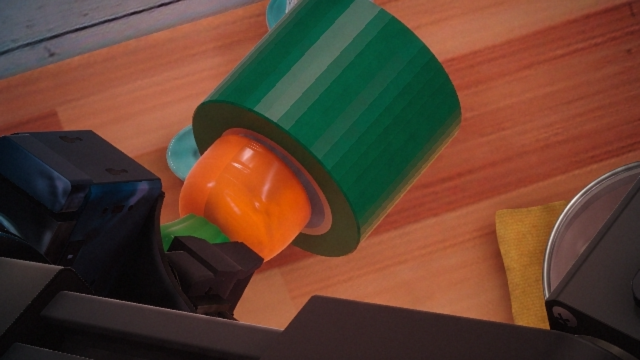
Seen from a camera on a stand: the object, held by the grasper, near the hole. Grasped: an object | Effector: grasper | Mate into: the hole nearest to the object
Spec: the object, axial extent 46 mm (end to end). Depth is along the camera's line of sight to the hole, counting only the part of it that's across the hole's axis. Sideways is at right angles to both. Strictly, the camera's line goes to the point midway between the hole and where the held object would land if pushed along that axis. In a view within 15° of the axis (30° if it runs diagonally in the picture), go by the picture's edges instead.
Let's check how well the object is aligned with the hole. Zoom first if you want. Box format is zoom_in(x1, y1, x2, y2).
zoom_in(170, 90, 380, 300)
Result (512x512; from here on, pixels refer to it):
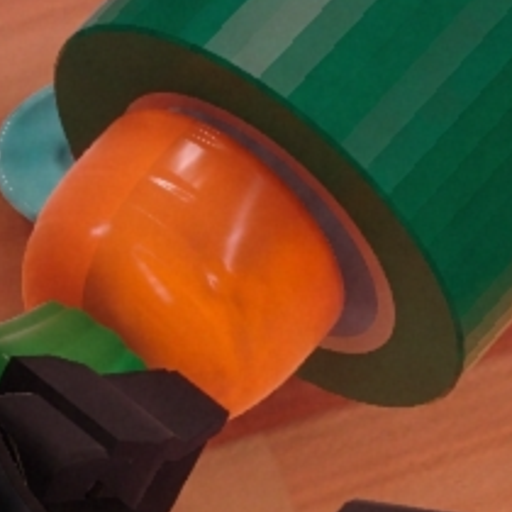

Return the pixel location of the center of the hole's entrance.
(253, 222)

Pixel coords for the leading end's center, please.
(224, 217)

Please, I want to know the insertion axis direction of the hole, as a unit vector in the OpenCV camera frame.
[0.61, -0.67, 0.42]

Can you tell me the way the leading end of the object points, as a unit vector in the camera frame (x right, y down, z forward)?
[0.59, -0.66, 0.46]

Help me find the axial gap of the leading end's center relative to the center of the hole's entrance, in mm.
1.3 mm

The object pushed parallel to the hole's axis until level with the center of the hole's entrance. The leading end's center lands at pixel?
(231, 210)

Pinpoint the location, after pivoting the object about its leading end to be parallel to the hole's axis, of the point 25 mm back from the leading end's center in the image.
(96, 357)

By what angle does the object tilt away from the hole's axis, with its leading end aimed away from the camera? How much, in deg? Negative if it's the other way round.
3
